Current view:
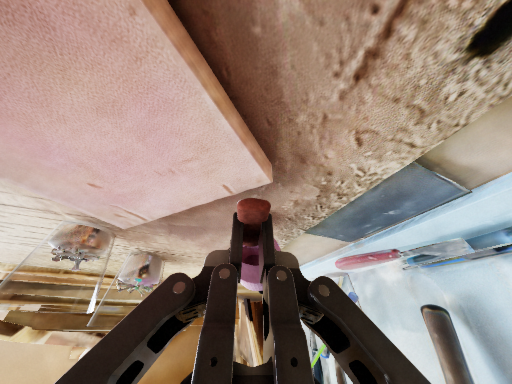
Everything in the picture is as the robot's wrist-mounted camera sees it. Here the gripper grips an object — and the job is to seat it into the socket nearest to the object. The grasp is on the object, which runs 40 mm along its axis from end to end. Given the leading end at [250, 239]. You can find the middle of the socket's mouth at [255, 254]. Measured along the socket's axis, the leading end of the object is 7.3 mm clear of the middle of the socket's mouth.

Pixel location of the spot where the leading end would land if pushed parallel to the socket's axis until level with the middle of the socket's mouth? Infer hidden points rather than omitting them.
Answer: [251, 243]
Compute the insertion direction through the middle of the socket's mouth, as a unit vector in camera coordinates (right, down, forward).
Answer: [0.06, 0.60, 0.80]
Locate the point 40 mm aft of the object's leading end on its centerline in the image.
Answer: [254, 204]
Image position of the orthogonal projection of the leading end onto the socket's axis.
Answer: [254, 251]
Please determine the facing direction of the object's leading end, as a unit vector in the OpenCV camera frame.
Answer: [-0.08, 0.70, 0.71]
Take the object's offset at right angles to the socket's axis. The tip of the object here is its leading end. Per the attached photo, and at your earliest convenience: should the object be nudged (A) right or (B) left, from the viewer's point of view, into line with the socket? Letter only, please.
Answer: A
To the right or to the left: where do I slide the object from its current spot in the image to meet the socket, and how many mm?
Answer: To the right, 1.3 mm
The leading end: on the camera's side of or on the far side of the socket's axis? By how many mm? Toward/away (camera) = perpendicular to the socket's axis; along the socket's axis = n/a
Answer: far side, 9.0 mm
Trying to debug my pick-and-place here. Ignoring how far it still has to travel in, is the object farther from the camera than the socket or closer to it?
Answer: Farther
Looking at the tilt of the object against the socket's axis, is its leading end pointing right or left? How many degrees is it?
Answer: left, 10 degrees
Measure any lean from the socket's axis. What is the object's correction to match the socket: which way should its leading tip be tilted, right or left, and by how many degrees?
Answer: Right, 10 degrees
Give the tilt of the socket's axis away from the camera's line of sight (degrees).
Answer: 18 degrees
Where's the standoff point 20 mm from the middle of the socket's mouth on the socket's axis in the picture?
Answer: [253, 244]
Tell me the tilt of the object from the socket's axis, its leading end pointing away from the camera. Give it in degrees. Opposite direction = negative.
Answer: -6
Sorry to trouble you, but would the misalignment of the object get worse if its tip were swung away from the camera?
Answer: No
